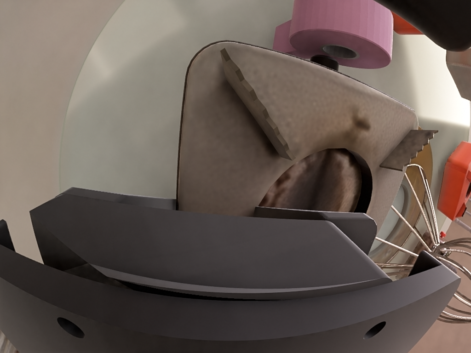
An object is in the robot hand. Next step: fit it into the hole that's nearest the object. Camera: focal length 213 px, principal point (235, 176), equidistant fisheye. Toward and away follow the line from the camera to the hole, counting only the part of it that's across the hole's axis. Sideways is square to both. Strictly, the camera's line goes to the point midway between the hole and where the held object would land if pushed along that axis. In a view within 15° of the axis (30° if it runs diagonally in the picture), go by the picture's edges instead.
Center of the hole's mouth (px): (339, 52)
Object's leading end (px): (325, 58)
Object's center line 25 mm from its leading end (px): (319, 92)
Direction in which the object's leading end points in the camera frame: [0.15, -0.91, -0.39]
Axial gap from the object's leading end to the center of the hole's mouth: 4.0 mm
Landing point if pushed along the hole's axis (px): (325, 52)
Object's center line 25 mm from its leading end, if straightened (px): (319, 92)
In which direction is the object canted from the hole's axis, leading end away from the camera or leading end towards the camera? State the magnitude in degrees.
3.2° towards
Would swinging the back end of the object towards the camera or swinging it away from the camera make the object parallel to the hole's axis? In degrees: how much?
3.2° towards
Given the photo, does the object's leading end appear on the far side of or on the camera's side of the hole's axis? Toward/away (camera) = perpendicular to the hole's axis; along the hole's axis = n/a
Far side
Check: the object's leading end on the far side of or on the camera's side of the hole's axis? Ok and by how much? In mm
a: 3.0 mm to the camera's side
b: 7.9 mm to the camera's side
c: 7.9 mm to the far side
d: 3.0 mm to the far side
c
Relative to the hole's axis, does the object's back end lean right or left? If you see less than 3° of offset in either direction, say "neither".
neither
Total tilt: 3.4°
